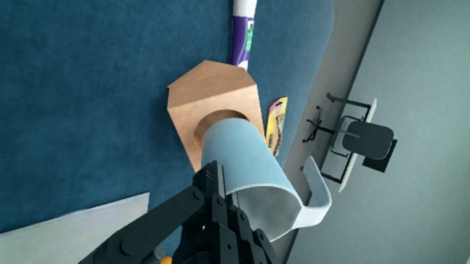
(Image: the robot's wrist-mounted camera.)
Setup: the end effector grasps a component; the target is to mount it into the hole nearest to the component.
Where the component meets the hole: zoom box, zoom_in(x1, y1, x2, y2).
zoom_in(130, 64, 330, 264)
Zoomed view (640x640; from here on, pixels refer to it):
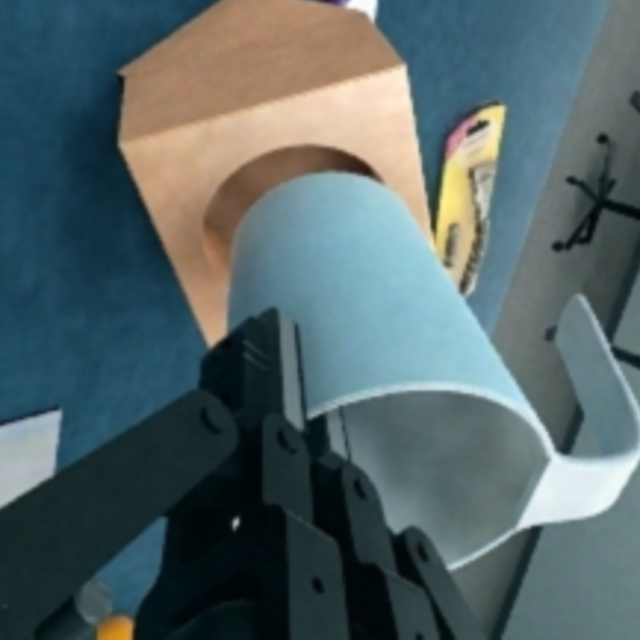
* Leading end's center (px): [323, 248]

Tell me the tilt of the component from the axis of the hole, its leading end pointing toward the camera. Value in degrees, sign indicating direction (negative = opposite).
0
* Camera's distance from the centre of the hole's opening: 26.1 cm
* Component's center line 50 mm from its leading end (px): [349, 348]
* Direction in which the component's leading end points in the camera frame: [-0.17, -0.56, 0.81]
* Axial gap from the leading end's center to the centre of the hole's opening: 13 mm
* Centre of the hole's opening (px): [300, 230]
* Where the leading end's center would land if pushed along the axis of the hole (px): [317, 227]

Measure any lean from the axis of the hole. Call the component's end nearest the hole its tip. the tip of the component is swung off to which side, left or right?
right
